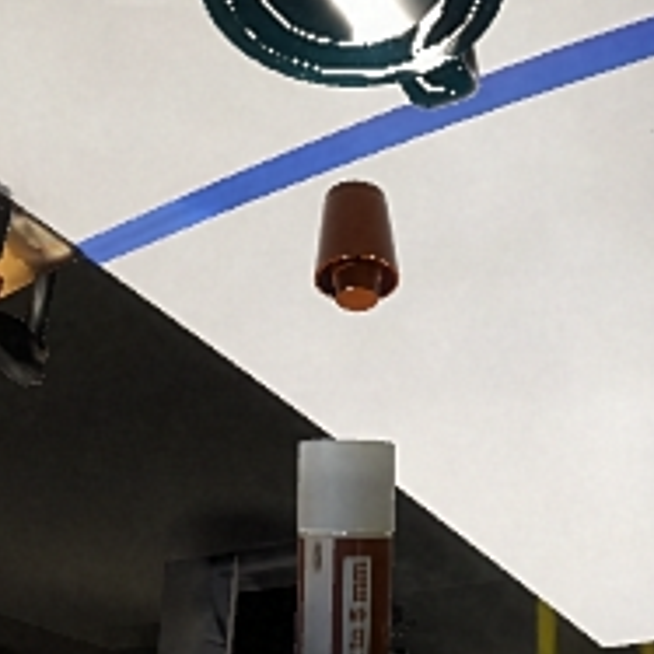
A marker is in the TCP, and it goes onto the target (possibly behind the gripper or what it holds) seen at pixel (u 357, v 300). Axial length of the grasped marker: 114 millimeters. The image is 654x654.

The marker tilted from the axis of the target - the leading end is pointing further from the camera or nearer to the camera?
nearer
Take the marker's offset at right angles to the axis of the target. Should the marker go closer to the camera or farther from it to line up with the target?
Farther
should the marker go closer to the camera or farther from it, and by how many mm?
farther from the camera, 9 mm
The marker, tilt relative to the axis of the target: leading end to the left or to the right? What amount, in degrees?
right, 0.2 deg
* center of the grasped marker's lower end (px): (347, 442)
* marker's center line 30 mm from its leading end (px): (344, 604)
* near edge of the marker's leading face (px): (346, 438)
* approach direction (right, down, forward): [0.08, -0.91, 0.42]
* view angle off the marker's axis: 85.9 deg
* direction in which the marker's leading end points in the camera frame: [0.02, -1.00, 0.07]
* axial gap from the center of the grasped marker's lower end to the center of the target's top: 38 mm
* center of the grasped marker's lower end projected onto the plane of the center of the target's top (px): (347, 276)
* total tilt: 20.9 deg
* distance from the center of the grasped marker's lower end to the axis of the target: 9 mm
